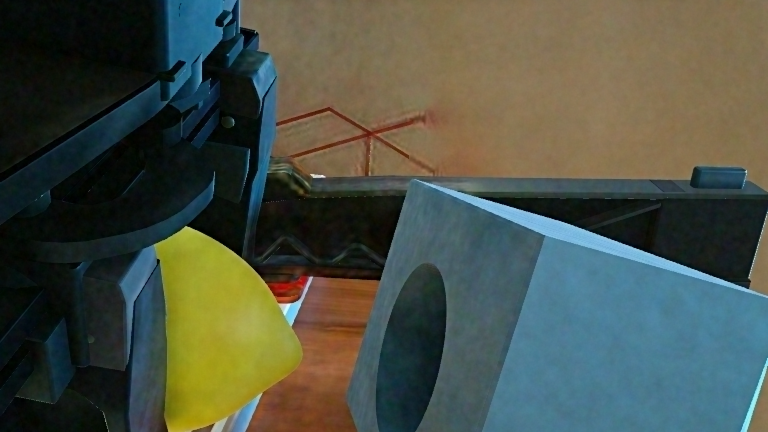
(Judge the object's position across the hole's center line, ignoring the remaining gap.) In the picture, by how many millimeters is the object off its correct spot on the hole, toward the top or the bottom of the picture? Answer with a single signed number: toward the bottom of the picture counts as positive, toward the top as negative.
+5.7 mm
